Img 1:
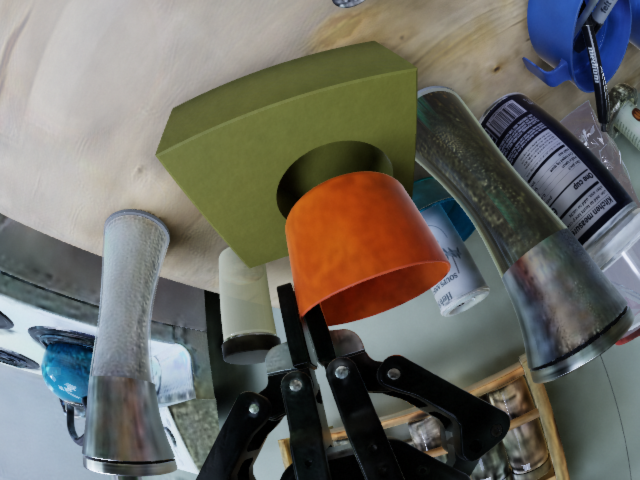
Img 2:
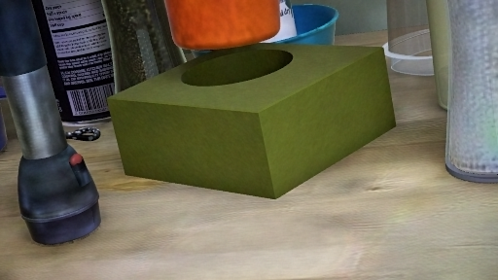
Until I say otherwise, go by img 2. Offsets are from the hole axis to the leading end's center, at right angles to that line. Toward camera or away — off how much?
3 mm toward the camera.

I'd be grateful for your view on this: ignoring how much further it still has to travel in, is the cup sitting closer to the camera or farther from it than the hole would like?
closer

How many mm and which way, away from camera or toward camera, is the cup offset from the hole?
3 mm toward the camera.

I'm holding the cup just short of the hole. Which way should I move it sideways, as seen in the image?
Right.

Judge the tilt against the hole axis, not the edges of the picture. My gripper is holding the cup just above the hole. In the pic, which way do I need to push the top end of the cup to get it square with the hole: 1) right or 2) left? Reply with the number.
2

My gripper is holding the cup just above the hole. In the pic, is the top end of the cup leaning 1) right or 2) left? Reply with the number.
1

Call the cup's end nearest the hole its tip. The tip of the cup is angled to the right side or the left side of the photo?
It is angled to the left side.

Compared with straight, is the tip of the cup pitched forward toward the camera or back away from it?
The tip is pitched forward toward the camera.

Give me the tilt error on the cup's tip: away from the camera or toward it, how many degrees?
Toward the camera, 5°
